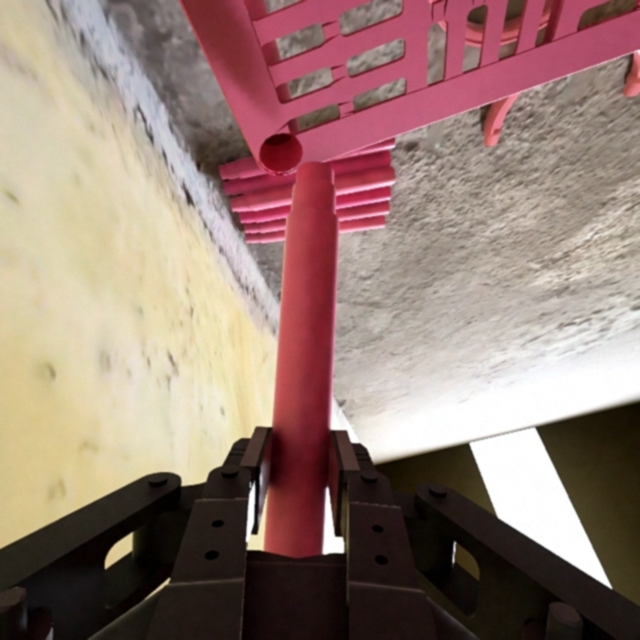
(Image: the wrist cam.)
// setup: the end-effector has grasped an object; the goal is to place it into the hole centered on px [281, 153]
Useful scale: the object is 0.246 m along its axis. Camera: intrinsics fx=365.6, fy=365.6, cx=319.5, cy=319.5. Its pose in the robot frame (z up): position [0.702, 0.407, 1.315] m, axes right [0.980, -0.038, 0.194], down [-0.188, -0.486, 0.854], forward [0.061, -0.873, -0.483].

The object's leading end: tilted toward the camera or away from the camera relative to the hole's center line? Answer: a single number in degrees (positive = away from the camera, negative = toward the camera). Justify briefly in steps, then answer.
If it were straight, the object would be seen about 40° from end-on
It's seen about 57° from end-on
Its tail end leans 57 - 40 = 17° away from the camera, so its leading end points toward the camera
So: -17
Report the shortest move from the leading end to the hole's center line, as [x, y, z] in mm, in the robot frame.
[-14.2, 2.9, 0.0]
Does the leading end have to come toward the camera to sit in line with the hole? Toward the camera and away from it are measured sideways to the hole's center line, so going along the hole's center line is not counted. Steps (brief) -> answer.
Leading end at (315, 172), hole at (281, 153)
Gap along the axis ≈ 14.3 mm
Pushed straight in, it lands at (310, 154)
Its miss has a component of 8.3 px away from the camera
Scale that way ≈ 1.79 px/mm
Offset = 8.3 / 1.79 = 4.6 mm
So: Yes
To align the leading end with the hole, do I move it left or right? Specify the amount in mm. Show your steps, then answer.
Leading end at (315, 172), hole at (281, 153)
Gap along the axis ≈ 14.3 mm
Pushed straight in, it lands at (310, 154)
Its miss has a component of 27.8 px right
Scale that way ≈ 2.03 px/mm
Offset = 27.8 / 2.03 = 13.7 mm
So: 13.7 mm left
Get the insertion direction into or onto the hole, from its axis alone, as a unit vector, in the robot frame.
[0.00, 0.00, -1.00]
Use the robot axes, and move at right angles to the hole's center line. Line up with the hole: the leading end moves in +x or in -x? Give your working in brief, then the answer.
Move right ≈ -13.7 mm, along [0.99, 0.13, 0.00]
Move away from the camera ≈ -4.6 mm, along [0.13, -0.99, 0.00]
x: -13.7 × 0.99 + -4.6 × 0.13 = -14.2 mm
So: -x
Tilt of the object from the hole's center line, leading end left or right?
Right
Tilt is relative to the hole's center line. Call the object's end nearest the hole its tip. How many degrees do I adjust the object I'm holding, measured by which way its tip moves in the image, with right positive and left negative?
-16°
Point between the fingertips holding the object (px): (300, 458)
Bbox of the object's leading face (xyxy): [296, 161, 334, 183]
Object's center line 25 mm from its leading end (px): (312, 221)
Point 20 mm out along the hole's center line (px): (287, 180)
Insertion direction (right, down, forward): [-0.19, -0.85, 0.48]
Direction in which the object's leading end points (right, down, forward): [0.05, -0.98, 0.20]
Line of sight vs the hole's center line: 36°
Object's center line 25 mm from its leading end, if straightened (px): (325, 209)
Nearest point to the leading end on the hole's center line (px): (285, 172)
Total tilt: 23°
